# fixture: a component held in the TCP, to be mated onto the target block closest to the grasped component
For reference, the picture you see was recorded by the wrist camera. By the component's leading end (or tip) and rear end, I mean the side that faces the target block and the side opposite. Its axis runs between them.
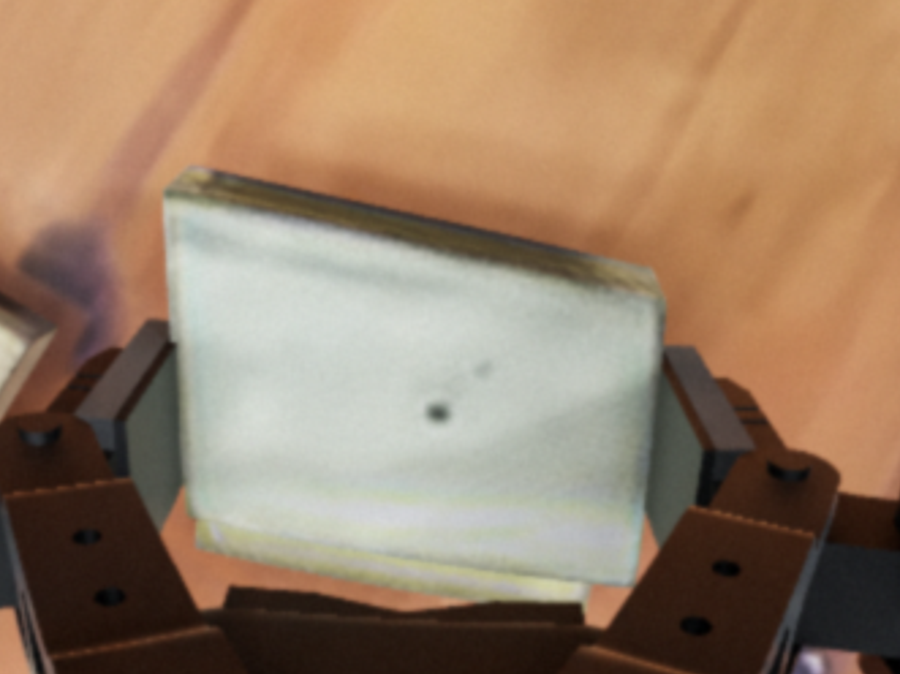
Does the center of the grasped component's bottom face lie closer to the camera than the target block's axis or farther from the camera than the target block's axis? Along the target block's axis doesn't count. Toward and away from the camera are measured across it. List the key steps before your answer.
Leading end at (416, 369), target block at (407, 479)
Gap along the axis ≈ 7.1 mm
Pushed straight on, it lands at (417, 359)
Its miss has a component of 120.4 px closer to the camera
Scale that way ≈ 6.07 px/mm
Offset = 120.4 / 6.07 = 19.8 mm
=> Closer

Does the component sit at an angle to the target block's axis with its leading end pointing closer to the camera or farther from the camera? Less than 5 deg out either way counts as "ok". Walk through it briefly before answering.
If it were straight, the component would be seen about 13° from end-on
It's seen about 20° from end-on
Its rear end leans 20 - 13 = 7° farther from the camera, so its leading end points closer to the camera
=> Closer

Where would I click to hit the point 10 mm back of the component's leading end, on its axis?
(414, 394)

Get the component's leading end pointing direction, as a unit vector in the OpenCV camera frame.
[-0.04, -0.15, 0.99]

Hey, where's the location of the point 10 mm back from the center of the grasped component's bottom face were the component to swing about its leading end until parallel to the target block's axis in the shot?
(413, 386)
